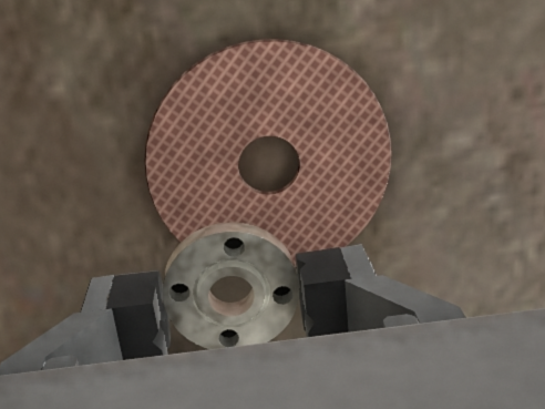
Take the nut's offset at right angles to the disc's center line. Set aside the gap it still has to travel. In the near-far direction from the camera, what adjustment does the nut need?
Move it nearer the camera.
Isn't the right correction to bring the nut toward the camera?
Yes
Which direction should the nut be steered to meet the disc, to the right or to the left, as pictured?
It should be steered to the right.
